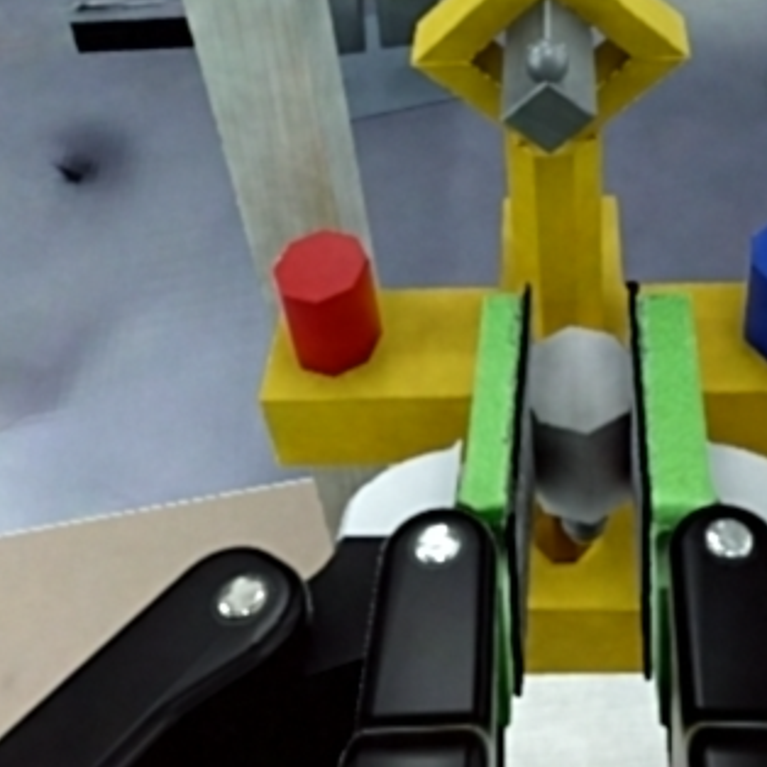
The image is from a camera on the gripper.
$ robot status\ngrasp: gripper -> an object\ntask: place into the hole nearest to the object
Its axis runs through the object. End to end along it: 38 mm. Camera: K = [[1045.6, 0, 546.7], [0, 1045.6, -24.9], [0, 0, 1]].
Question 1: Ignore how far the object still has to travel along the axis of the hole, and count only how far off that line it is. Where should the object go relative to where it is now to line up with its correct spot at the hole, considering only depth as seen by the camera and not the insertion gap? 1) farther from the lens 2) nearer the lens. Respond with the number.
1
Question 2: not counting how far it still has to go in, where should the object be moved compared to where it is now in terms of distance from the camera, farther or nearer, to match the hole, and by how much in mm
farther, 3 mm
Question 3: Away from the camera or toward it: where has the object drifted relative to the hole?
Toward it
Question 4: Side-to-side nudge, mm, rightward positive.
-3 mm
